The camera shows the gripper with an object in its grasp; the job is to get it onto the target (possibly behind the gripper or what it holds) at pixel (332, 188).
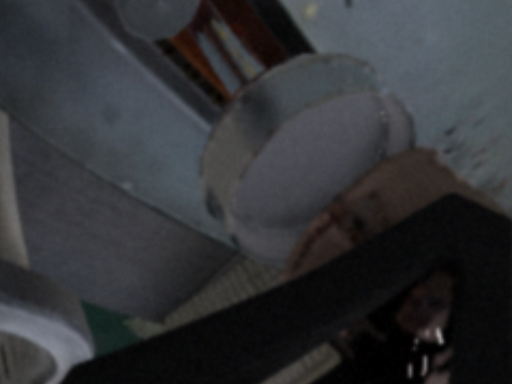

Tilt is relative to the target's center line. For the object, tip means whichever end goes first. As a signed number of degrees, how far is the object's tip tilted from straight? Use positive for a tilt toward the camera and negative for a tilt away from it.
+7°
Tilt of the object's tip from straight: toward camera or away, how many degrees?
Toward, 7°
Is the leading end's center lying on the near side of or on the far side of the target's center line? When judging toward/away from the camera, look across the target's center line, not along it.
Far side
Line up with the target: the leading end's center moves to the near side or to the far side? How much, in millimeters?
17.6 mm to the near side
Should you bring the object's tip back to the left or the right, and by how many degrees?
The right, 2°
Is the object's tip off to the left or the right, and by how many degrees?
The left, 2°
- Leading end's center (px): (369, 232)
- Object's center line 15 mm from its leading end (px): (409, 273)
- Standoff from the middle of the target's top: 5.6 mm
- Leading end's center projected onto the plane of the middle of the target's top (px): (356, 218)
